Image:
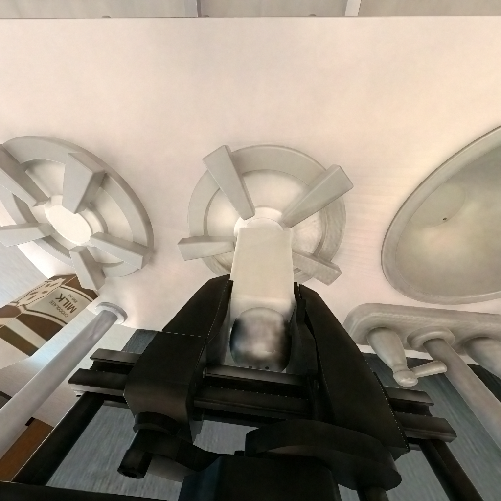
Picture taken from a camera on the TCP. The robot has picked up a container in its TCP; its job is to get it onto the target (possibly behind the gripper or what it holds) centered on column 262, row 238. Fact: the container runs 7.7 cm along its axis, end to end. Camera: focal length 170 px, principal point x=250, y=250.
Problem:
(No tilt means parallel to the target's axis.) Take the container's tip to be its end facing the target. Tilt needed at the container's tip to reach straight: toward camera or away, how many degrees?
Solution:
Away, 4°
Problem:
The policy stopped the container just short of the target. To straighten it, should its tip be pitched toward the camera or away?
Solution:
Its tip should be pitched away from the camera.
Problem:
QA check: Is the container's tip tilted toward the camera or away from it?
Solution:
The tip is tilted 4° toward the camera.
